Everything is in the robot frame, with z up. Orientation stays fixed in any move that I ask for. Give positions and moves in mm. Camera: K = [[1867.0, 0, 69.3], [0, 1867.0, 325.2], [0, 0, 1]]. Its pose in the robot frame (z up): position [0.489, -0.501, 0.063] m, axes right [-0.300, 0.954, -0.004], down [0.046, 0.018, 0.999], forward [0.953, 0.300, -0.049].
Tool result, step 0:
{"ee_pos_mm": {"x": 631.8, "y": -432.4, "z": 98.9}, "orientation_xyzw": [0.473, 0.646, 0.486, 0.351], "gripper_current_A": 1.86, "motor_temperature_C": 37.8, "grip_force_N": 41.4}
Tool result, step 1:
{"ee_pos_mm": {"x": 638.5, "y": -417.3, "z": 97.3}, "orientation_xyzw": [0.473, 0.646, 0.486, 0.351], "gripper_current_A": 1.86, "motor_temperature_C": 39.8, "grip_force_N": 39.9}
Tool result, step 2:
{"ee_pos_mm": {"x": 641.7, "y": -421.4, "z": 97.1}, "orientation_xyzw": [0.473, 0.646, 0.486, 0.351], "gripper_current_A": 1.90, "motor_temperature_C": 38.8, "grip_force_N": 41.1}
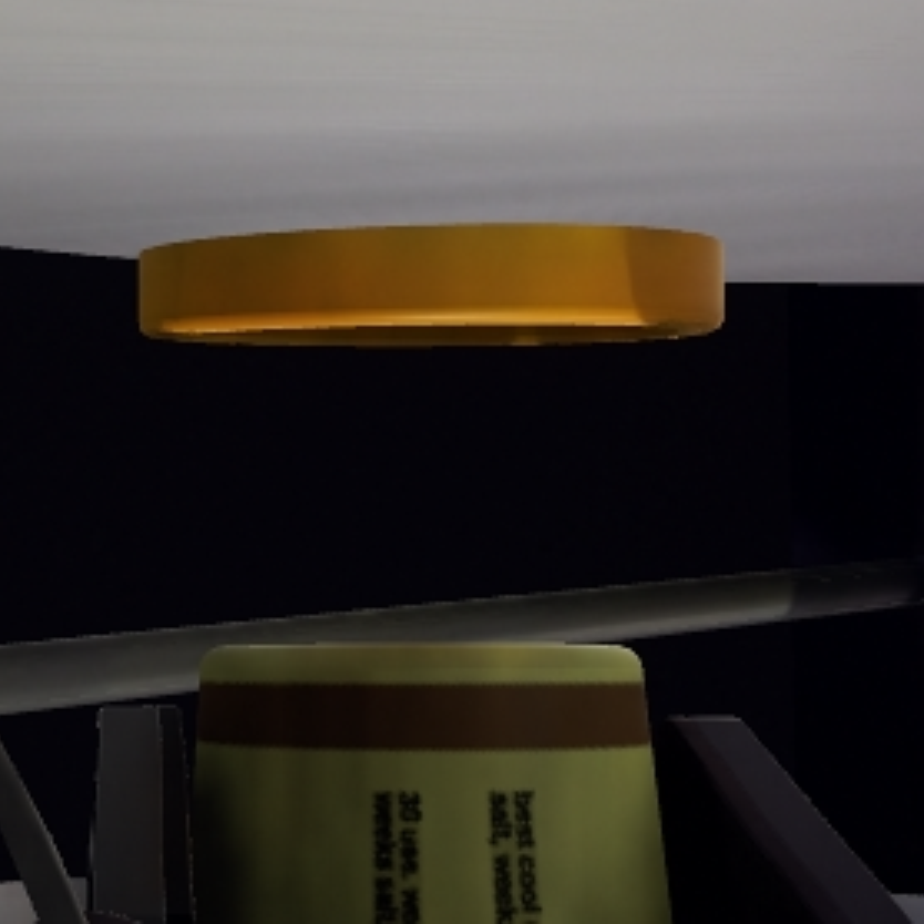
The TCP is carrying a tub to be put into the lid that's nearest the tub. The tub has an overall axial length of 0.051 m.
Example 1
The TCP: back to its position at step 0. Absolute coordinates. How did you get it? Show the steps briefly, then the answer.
Now at {"x": 641.7, "y": -421.4, "z": 97.1}
Move by {"x": -9.9, "y": -11.0, "z": 1.8}
x: 641.7 - 9.9 = 631.8
y: -421.4 - 11.0 = -432.4
z: 97.1 + 1.8 = 98.9
=> {"x": 631.8, "y": -432.4, "z": 98.9}

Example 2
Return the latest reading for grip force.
41.1 N

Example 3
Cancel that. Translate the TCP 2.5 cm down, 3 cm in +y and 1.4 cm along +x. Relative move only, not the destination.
{"x": 14.0, "y": 30.0, "z": -25.0}
